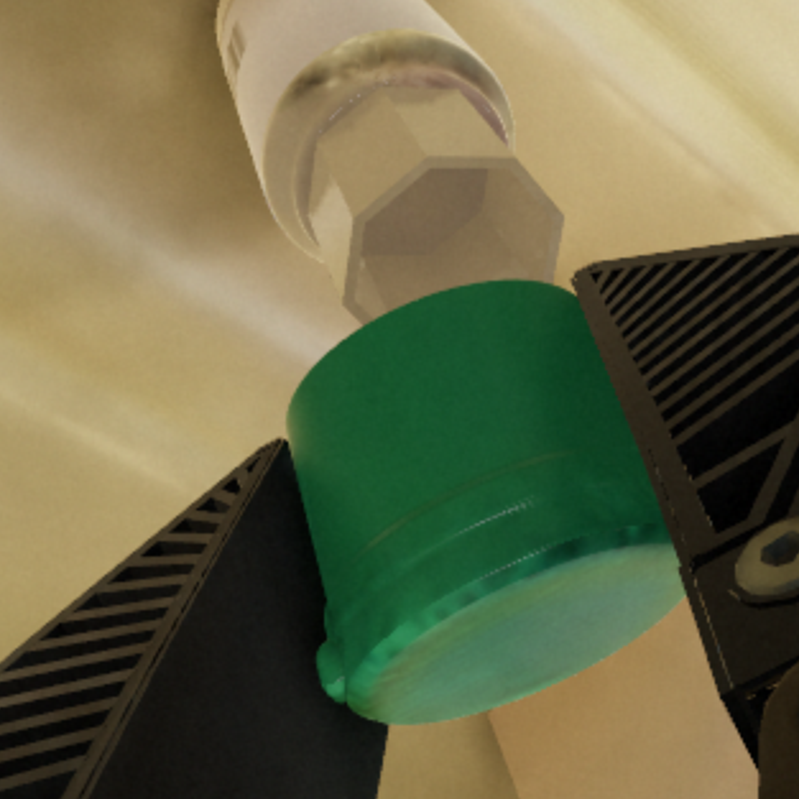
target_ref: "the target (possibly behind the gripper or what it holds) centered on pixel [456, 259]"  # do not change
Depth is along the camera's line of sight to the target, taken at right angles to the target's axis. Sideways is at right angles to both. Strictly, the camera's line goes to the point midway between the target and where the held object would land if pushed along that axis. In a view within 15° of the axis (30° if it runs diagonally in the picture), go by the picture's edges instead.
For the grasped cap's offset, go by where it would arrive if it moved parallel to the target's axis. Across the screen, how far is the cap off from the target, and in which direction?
7.4 mm to the left
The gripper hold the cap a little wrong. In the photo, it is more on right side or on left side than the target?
Left side
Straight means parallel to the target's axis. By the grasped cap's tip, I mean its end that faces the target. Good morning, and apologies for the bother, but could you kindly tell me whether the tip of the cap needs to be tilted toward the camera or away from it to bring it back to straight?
Away
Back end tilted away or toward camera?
away
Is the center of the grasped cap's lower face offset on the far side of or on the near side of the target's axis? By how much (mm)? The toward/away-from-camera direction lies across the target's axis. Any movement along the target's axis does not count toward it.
far side, 1.2 mm
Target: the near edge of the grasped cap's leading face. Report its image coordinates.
[389, 307]
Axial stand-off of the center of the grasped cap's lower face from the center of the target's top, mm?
15.4 mm
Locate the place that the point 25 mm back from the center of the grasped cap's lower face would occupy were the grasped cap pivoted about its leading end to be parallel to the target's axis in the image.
[528, 552]
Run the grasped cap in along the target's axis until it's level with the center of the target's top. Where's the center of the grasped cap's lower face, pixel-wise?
[405, 300]
